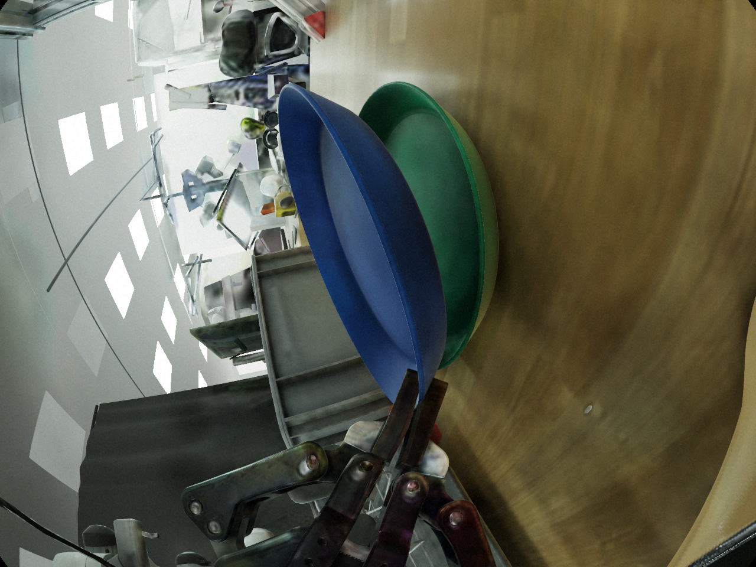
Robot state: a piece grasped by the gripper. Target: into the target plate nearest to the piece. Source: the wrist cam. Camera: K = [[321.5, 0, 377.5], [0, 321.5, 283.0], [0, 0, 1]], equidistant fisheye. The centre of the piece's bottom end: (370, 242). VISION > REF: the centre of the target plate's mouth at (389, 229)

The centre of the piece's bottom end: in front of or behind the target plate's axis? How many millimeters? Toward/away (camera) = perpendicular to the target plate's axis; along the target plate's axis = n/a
in front, 20.8 mm
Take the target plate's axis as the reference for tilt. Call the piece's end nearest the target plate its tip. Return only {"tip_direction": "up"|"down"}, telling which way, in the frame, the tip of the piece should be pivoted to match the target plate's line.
{"tip_direction": "down"}
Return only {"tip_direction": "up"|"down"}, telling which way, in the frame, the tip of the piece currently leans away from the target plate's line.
{"tip_direction": "up"}
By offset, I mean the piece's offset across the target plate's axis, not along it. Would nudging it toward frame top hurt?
No
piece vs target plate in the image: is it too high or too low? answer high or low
low
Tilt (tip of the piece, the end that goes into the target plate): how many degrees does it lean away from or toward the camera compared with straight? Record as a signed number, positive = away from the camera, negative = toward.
-3°
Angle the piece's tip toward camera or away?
away
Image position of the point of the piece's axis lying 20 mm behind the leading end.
(338, 255)
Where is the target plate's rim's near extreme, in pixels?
(477, 214)
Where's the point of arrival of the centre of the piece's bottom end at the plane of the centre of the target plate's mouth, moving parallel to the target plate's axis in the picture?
(404, 237)
